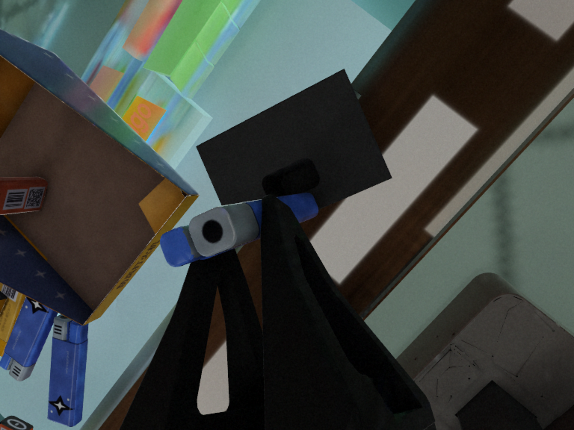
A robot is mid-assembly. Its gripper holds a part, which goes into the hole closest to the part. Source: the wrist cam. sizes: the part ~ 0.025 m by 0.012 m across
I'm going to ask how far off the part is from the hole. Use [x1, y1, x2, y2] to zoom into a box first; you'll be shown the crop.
[180, 100, 350, 270]
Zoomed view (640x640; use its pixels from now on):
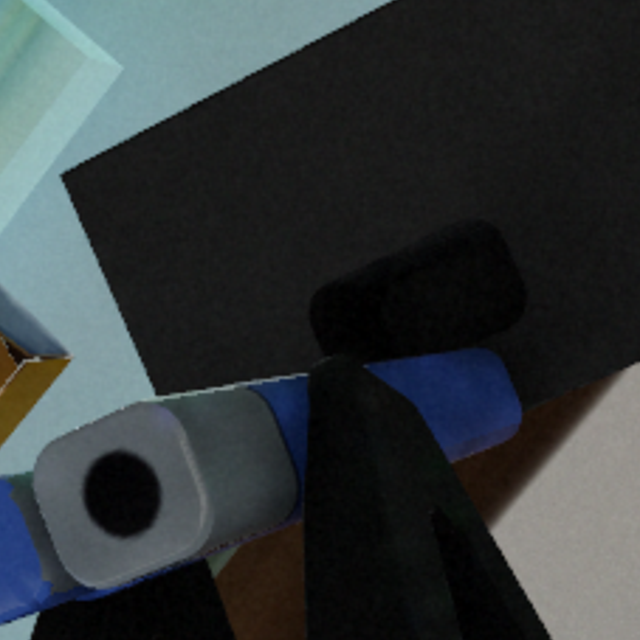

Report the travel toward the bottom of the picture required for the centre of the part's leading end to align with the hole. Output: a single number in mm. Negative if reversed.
-14.0

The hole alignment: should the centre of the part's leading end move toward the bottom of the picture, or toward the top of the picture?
up

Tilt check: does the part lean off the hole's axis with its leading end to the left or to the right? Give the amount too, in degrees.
5° right

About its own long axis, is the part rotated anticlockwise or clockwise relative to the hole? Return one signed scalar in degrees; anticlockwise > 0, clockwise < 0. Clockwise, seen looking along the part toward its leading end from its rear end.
-1

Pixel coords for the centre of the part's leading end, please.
(422, 421)

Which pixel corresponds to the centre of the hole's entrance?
(415, 305)

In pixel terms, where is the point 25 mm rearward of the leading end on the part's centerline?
(347, 442)

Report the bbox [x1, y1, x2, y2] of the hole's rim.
[298, 206, 537, 401]

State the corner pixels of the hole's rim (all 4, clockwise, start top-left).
(298, 296), (489, 206), (537, 315), (344, 401)

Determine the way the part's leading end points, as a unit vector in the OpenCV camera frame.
[0.33, -0.10, 0.94]

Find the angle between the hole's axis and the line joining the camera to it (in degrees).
14

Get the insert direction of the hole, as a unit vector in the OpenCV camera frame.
[0.25, -0.10, 0.96]

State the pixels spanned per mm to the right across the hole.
7.5

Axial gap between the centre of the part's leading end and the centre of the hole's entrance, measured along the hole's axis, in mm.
Unclear from nearly end-on: probably 7 to 28 mm. A side view would help.

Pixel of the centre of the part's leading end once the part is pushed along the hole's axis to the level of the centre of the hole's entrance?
(443, 413)
